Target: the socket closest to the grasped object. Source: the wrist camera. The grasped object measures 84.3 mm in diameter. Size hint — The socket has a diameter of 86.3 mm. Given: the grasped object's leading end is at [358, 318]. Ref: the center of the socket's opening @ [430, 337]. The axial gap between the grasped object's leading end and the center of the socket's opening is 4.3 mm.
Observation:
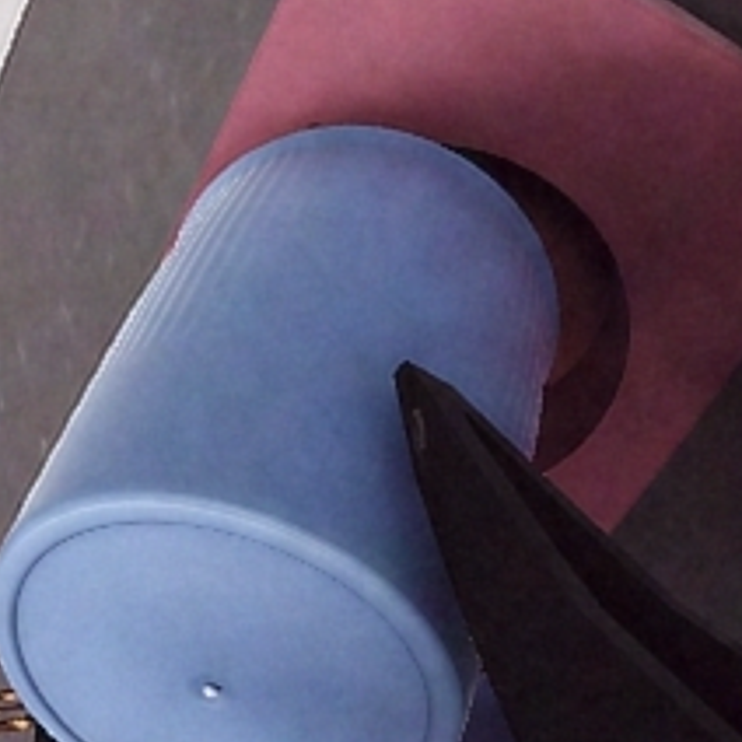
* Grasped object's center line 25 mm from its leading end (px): [338, 372]
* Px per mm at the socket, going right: 4.6
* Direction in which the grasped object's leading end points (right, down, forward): [0.15, -0.24, 0.96]
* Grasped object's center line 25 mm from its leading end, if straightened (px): [336, 372]
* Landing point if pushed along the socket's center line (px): [362, 310]
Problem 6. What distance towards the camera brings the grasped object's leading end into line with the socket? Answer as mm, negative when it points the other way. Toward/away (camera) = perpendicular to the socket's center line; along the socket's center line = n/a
-1.4
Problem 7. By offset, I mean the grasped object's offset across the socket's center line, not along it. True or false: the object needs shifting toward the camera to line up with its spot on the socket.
False
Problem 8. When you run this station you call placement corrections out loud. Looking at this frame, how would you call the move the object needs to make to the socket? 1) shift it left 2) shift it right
2
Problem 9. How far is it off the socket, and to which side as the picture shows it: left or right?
15.9 mm to the left
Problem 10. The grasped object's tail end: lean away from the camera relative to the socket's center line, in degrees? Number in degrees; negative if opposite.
-0.6
